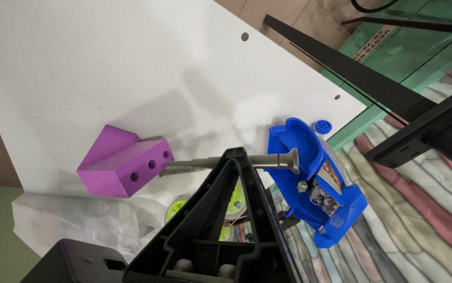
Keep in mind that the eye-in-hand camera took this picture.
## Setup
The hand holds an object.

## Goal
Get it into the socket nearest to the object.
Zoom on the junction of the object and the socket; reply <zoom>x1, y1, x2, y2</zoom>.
<zoom>110, 100, 210, 200</zoom>
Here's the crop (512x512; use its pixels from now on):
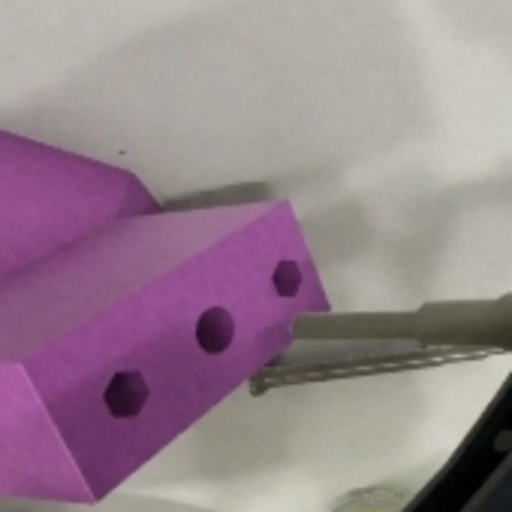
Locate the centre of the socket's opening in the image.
[215, 330]
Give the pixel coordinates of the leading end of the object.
[288, 327]
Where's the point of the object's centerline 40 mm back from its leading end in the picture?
[488, 322]
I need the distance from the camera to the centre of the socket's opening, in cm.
17.4 cm
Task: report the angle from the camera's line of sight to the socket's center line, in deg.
41°
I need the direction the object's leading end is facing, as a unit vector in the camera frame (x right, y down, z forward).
[-0.90, 0.08, 0.43]
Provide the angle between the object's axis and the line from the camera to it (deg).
45°
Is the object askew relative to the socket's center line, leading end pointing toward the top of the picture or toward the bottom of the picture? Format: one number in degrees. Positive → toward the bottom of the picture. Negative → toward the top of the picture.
0
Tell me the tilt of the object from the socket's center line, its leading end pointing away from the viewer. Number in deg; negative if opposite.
1
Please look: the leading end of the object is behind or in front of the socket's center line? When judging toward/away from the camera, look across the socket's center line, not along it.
in front
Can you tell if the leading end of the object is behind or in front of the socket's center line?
in front
